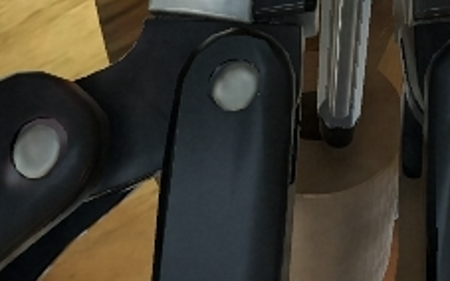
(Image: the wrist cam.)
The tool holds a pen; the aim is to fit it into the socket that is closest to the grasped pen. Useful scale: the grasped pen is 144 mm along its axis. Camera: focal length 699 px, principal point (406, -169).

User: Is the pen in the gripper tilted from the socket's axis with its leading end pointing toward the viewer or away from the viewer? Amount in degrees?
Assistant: Away, 6.8°
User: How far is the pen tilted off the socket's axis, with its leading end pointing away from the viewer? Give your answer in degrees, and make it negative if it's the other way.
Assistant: 6.8
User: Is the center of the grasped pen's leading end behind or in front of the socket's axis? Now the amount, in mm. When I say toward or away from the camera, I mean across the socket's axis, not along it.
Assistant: In front, 6.7 mm
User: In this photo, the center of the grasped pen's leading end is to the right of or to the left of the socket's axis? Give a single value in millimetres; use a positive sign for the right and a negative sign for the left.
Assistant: 4.4
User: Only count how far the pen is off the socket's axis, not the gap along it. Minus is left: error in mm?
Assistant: 4.4 mm
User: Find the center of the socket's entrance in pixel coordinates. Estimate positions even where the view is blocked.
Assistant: (317, 115)
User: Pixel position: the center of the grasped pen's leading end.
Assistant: (337, 136)
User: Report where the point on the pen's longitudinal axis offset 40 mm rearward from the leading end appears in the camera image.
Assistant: (346, 8)
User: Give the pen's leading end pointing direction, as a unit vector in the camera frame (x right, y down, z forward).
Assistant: [-0.10, 0.83, 0.55]
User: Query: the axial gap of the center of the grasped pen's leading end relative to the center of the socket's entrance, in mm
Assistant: 1.1 mm
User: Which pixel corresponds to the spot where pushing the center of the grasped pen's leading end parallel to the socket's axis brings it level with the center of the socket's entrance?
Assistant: (336, 140)
